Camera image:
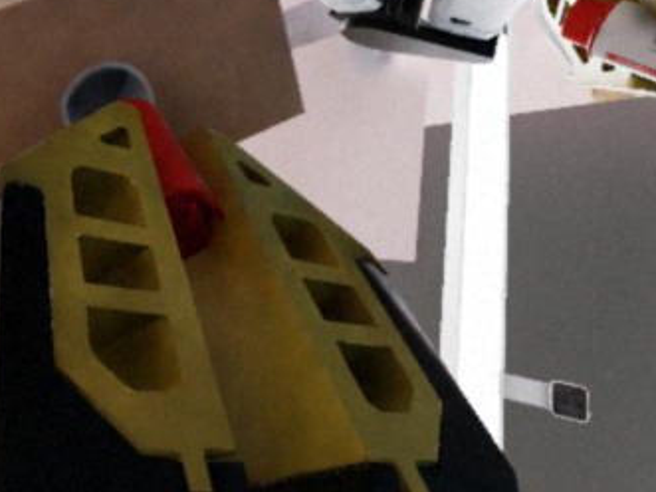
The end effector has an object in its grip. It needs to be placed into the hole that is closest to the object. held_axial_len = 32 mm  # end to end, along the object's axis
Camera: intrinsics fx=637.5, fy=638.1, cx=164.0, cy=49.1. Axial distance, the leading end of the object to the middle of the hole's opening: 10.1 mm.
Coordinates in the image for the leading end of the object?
(126, 131)
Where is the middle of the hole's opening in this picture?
(108, 106)
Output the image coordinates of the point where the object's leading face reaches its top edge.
(127, 97)
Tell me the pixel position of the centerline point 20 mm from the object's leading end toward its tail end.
(154, 186)
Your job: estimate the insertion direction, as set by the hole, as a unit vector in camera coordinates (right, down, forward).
[-0.31, -0.29, 0.91]
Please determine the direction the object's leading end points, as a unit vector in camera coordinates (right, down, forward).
[-0.30, -0.38, 0.88]
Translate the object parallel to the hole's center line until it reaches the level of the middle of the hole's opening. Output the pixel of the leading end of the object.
(115, 112)
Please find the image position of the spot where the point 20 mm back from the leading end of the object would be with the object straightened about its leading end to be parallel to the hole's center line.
(155, 176)
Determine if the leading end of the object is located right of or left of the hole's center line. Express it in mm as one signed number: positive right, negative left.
1.4
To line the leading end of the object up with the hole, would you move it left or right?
Left
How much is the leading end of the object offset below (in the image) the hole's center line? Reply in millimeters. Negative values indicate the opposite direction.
1.8
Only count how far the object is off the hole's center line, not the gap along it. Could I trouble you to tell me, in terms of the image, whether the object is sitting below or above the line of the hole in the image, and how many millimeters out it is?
Below, 1.8 mm
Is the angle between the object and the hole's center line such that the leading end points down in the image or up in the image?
Up
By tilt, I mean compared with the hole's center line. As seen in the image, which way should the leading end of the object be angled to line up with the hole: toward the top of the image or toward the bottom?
bottom
